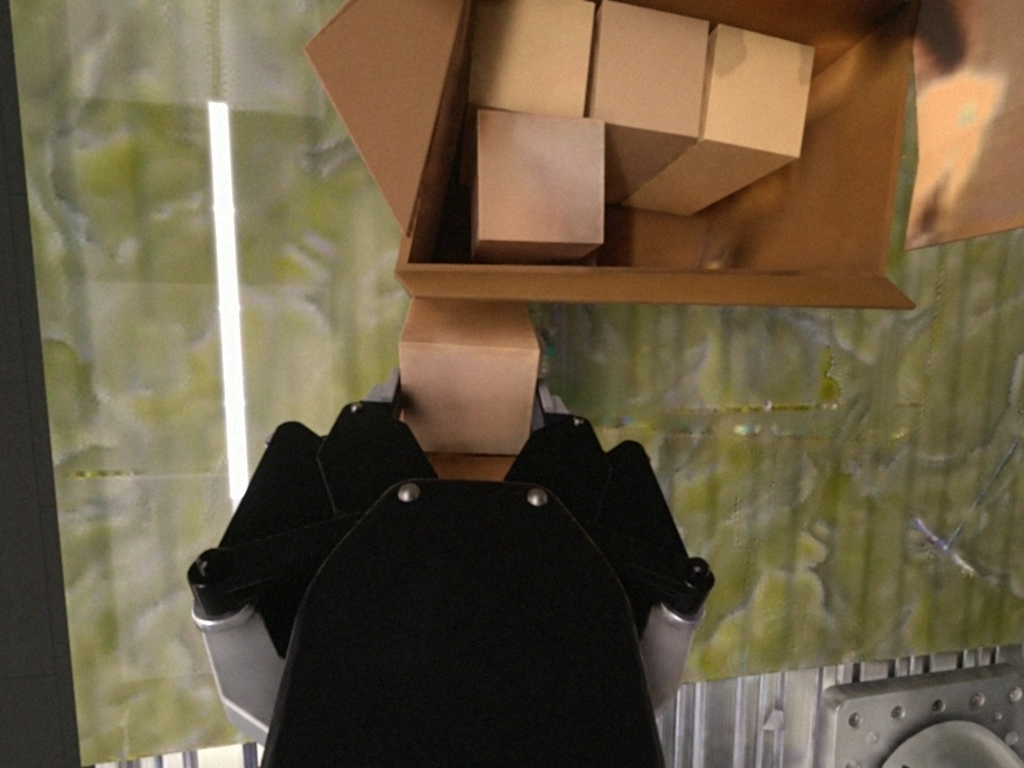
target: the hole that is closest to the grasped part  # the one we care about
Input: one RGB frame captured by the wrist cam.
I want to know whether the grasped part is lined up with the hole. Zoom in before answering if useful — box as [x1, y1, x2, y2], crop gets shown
[340, 290, 580, 530]
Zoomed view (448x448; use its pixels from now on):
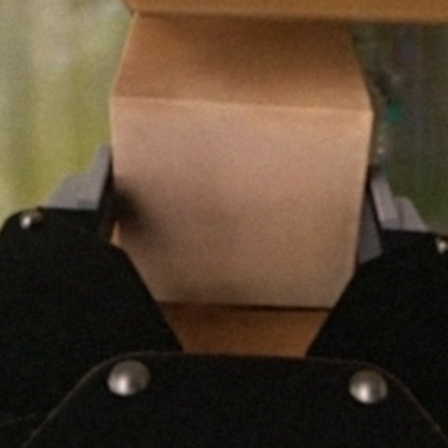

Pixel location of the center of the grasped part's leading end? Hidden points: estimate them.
(237, 235)

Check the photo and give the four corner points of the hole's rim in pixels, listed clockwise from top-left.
(141, 206), (320, 210), (354, 312), (128, 313)

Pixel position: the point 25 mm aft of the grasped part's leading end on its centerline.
(241, 160)

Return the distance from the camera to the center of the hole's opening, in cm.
23.7 cm

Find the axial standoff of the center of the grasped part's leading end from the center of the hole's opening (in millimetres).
9.1 mm

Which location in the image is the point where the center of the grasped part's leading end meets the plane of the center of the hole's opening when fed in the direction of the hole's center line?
(236, 262)

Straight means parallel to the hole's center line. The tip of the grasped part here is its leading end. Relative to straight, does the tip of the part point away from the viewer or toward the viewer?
away

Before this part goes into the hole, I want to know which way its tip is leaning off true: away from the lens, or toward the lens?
Away from the lens

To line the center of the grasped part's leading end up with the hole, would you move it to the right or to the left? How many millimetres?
right, 0.4 mm

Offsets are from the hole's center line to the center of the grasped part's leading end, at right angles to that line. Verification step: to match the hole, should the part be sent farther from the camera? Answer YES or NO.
YES

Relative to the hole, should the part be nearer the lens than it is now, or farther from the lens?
Farther
